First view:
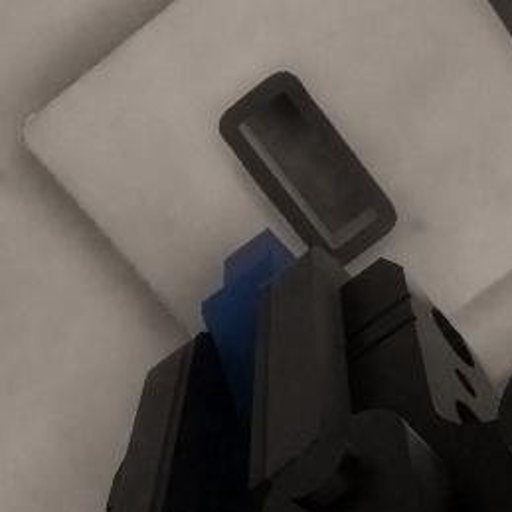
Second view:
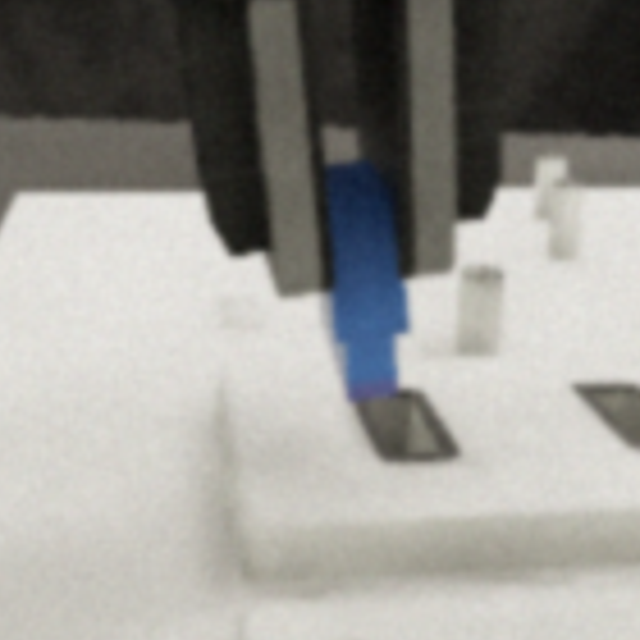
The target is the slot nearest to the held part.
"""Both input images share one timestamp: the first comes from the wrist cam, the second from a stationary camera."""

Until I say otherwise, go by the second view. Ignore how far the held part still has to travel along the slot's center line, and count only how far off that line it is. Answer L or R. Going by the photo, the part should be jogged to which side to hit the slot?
R
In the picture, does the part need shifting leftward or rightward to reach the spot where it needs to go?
It needs shifting rightward.
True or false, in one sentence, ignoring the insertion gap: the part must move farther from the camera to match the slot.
True, it must move farther from the camera.
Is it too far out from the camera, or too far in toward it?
Too far in toward the camera, 10.4 mm.
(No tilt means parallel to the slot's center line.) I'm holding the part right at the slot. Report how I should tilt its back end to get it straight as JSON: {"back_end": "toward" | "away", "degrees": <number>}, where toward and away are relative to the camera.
{"back_end": "away", "degrees": 15}
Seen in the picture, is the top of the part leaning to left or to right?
left
